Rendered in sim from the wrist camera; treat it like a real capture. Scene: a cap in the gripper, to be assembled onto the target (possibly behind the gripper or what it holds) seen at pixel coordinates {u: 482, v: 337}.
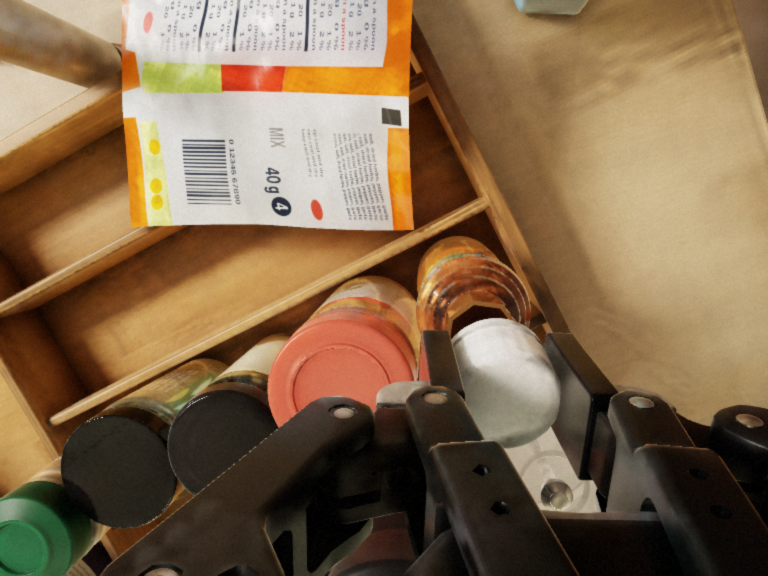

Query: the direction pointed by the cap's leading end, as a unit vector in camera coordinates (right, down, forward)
[0.00, -0.31, 0.95]
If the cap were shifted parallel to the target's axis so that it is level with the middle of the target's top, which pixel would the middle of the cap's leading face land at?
(486, 347)
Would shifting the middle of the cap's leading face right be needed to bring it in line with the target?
No
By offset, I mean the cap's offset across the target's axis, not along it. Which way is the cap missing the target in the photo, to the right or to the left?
It's missing it to the right.
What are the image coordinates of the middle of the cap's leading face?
(493, 367)
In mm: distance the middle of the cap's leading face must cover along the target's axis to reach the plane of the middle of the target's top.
Hard to tell when looking along the axis: roughly 8 to 28 mm. A side view would settle it.
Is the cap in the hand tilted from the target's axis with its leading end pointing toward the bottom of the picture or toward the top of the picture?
Up
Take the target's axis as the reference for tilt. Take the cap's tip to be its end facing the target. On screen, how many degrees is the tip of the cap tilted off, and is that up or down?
9°, up
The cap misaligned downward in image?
Yes
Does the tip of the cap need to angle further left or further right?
Further right
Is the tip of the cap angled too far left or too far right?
Too far left
